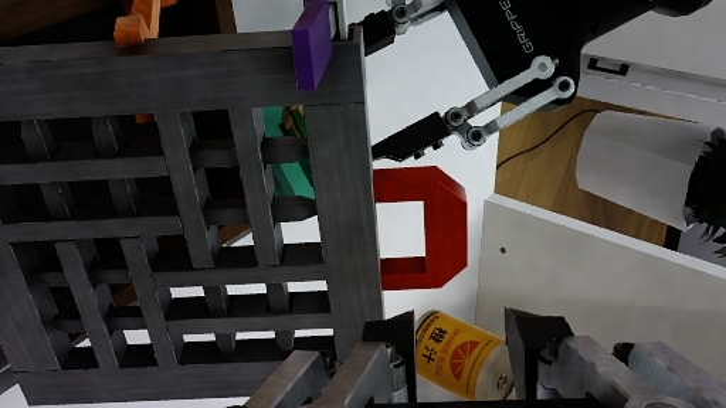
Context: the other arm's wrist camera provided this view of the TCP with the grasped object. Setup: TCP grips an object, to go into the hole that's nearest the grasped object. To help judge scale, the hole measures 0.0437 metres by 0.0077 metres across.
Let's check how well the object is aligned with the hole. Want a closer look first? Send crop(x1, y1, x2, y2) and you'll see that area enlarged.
crop(210, 80, 380, 250)
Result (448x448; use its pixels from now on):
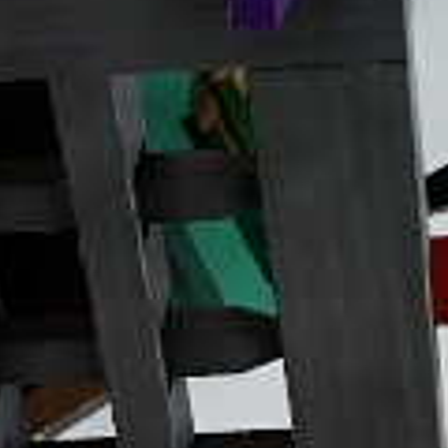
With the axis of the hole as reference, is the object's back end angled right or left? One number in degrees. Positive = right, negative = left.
-12
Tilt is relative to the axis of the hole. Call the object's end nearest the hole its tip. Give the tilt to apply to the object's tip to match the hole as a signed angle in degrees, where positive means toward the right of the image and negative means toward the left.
-12°
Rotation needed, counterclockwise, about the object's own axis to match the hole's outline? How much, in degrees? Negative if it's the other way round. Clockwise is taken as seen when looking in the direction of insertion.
+1
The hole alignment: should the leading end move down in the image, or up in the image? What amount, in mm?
5.3 mm up
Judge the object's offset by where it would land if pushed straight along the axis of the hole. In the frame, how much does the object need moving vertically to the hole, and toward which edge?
5.3 mm, toward the top edge
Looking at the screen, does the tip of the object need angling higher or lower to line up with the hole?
Lower
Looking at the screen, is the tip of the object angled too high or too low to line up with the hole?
Too high
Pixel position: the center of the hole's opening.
(236, 192)
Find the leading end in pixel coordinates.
(248, 185)
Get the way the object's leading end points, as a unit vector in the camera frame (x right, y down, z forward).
[-0.14, 0.09, 0.99]
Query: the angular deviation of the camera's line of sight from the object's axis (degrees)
10
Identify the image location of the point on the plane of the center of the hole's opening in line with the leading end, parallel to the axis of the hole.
(216, 213)
